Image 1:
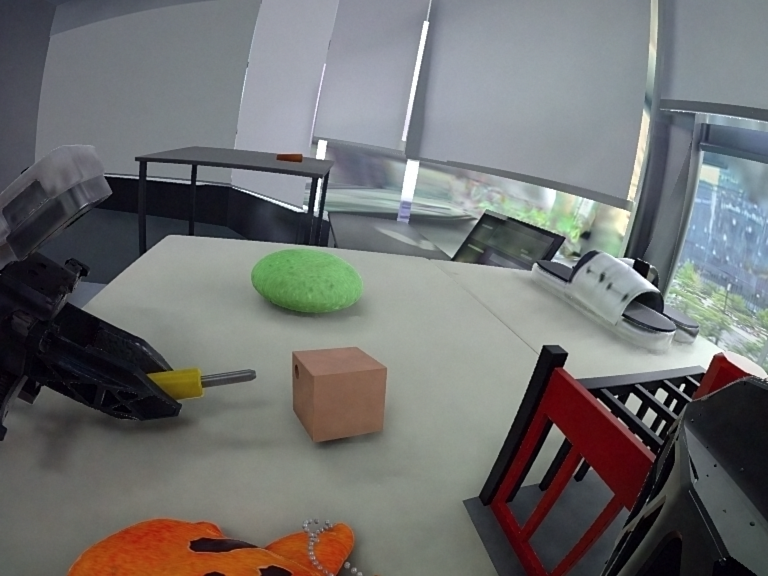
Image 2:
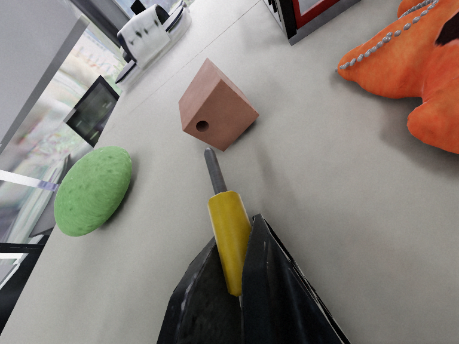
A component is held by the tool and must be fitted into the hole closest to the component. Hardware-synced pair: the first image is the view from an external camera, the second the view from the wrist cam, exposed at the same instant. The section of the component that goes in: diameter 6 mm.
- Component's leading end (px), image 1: (255, 374)
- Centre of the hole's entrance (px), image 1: (296, 371)
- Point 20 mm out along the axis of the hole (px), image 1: (258, 374)
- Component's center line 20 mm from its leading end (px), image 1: (217, 379)
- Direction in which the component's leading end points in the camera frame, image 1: [0.92, -0.12, 0.37]
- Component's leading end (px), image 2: (208, 149)
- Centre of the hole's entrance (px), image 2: (202, 126)
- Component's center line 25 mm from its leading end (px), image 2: (220, 191)
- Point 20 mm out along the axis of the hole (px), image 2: (208, 147)
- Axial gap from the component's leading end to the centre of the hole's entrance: 21 mm
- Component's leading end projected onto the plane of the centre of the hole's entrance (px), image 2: (201, 126)
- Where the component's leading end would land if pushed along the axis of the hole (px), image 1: (296, 371)
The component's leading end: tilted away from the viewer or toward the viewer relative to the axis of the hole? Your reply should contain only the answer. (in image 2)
Toward
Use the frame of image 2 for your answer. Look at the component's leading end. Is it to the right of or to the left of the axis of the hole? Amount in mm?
1 mm left
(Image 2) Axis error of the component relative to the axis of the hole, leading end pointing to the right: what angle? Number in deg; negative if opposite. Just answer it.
-1
